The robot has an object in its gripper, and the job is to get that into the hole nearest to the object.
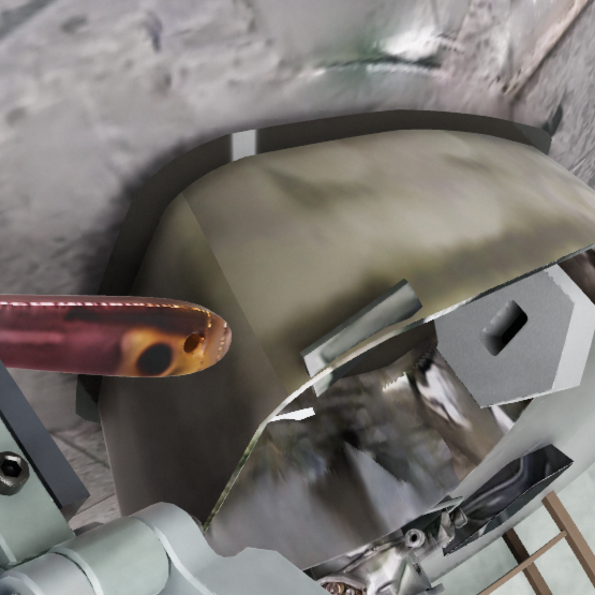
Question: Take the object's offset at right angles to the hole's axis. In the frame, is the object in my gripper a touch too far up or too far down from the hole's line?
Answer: down
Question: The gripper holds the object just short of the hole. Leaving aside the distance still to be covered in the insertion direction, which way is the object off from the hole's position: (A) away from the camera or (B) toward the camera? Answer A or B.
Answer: A
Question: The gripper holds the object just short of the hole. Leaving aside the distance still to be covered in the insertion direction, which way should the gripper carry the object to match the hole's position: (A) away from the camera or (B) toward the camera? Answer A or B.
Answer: B
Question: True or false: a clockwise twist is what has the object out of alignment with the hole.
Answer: False
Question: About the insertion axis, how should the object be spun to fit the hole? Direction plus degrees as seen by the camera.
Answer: CW 22.9°
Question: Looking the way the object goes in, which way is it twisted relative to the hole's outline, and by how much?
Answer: Counterclockwise, 22.9°
